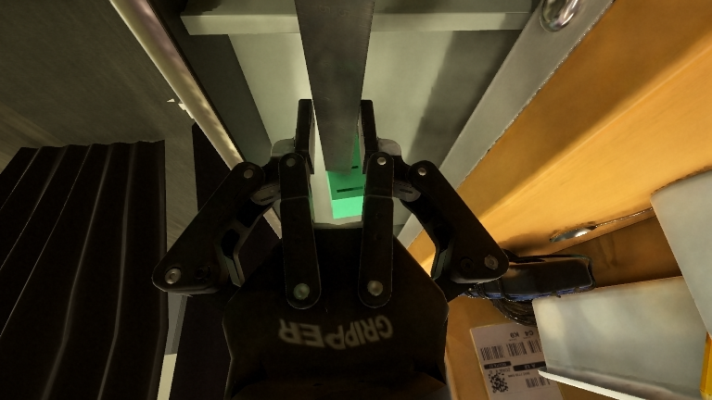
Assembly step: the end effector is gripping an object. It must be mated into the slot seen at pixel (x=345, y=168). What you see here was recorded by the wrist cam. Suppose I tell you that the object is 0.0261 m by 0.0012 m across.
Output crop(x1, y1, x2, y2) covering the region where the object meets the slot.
crop(230, 60, 390, 220)
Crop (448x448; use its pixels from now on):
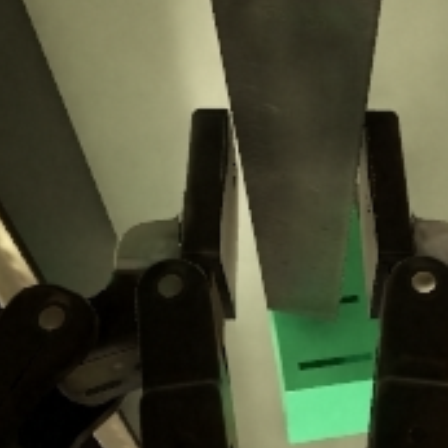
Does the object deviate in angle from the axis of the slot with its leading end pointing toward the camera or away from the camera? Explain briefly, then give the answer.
If it were straight, the object would be seen about 33° from end-on
It's seen about 18° from end-on
Its tail end leans 33 - 18 = 15° toward the camera, so its leading end points away from the camera
So: Away
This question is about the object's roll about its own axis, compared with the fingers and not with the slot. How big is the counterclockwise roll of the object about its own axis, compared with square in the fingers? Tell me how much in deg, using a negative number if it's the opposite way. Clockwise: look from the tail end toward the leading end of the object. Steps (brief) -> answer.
Across its leading end, its midline runs from (267, 308) to (337, 322)
Square in the fingers, that would run from (267, 315) to (337, 314)
So it's rolled about 12° clockwise
So: -12
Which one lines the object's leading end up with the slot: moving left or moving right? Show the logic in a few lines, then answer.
Leading end at (302, 315), slot at (323, 302)
Gap along the axis ≈ 11.1 mm
Pushed straight in, it lands at (302, 331)
Its miss has a component of 20.8 px left
Scale that way ≈ 2.58 px/mm
Offset = 20.8 / 2.58 = 8.1 mm
So: Right
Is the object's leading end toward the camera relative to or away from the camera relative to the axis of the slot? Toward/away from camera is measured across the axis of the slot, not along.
Toward
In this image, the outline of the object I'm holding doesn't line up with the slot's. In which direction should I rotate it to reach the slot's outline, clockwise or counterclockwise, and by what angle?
Counterclockwise, 20°.
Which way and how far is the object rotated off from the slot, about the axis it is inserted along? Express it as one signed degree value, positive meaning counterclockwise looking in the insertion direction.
-20°
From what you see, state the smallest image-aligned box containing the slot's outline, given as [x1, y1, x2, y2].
[287, 294, 359, 310]
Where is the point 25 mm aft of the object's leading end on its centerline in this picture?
(301, 292)
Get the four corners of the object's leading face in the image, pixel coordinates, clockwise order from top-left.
(268, 307), (337, 320), (336, 323), (267, 309)
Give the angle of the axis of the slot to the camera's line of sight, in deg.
34
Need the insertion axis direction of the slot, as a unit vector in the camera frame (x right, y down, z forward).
[-0.05, 0.45, 0.89]
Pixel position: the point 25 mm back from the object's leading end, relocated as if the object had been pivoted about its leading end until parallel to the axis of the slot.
(301, 274)
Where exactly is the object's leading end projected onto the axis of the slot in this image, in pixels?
(324, 286)
